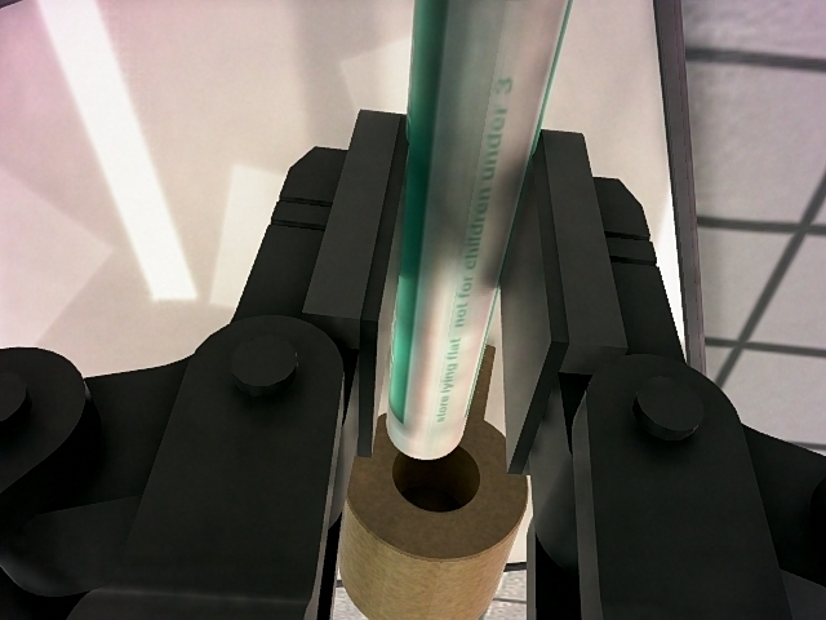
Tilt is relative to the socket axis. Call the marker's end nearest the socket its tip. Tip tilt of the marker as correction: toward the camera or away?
As correction, the tip should be tilted 10° toward the camera.

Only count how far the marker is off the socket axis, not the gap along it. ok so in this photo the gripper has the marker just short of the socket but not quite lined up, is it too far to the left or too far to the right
too far to the left

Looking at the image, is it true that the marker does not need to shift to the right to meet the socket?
No

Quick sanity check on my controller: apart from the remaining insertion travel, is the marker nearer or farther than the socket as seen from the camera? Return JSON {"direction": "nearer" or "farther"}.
{"direction": "nearer"}
